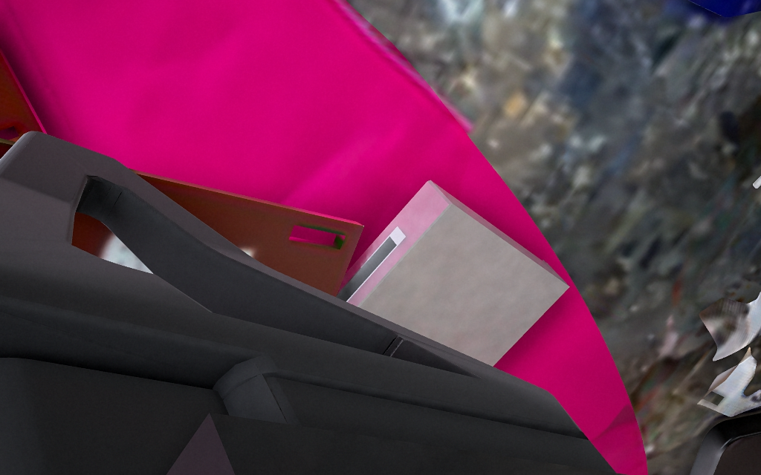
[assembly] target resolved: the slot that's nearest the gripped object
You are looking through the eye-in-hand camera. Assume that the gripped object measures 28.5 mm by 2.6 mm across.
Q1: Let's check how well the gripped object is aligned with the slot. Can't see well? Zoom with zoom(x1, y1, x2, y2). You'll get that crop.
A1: zoom(0, 10, 460, 470)
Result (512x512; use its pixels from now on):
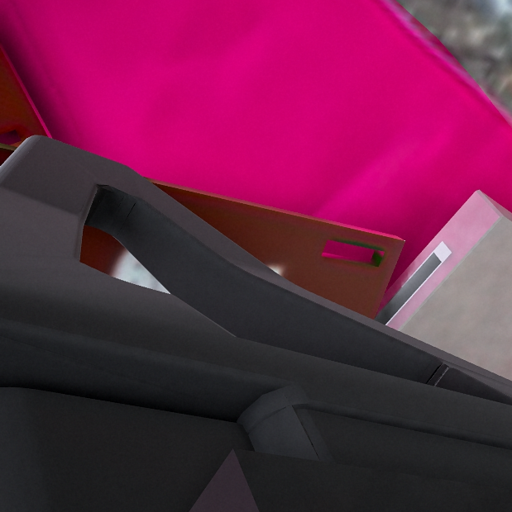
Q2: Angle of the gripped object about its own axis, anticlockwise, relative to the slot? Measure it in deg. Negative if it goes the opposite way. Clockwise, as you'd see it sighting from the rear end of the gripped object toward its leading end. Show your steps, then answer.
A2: Across its leading end, its midline runs from x=346, y=373 to x=401, y=238
Matched to the slot, that would run from x=336, y=361 to x=413, y=248
So it's rolled about 15° anticlockwise
Answer: 15
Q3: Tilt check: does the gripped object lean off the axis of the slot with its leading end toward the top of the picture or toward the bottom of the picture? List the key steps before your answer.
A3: Leading end at x=373, y=306
50 mm back along its center line: x=138, y=272
If it were straight, that would be at x=159, y=202
The difference has a component of 71.7 px toward the bottom of the picture
At about 6.67 px/mm, that's 71.7 / 6.67 = 10.7 mm
Its rear end leans asin(10.7 / 50) = 12° that way, so its leading end points toward the top of the picture
Answer: up
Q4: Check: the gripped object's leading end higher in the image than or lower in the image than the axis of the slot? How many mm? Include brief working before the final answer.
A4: Leading end at x=373, y=306, slot at x=388, y=312
Gap along the axis ≈ 4.0 mm
Pushed straight in, it lands at x=387, y=313
Its miss has a component of 1.6 px toward the bottom of the picture
Scale that way ≈ 5.15 px/mm
Offset = 1.6 / 5.15 = 0.3 mm
Answer: 0.3 mm lower
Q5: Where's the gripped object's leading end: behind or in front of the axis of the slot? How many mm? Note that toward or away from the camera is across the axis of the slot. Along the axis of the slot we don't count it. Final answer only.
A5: 0.2 mm behind
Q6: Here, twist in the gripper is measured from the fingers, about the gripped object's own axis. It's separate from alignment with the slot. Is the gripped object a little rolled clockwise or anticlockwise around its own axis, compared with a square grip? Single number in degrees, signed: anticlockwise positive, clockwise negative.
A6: 14
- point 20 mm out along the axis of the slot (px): x=317, y=277
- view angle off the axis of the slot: 45°
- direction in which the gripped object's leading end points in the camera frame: [0.67, 0.15, 0.73]
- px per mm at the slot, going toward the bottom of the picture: 5.2
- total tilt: 13°
